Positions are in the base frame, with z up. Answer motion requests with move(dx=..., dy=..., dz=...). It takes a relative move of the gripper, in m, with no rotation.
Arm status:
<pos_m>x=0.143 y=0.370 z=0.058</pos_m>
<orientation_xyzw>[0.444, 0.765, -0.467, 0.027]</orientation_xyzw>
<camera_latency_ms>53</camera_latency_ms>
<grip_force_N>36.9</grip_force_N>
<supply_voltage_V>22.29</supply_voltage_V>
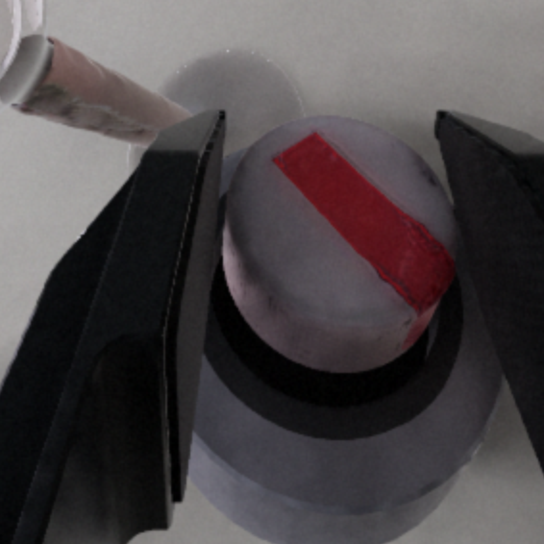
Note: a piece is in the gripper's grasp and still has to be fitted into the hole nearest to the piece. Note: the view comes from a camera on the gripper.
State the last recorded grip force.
36.9 N
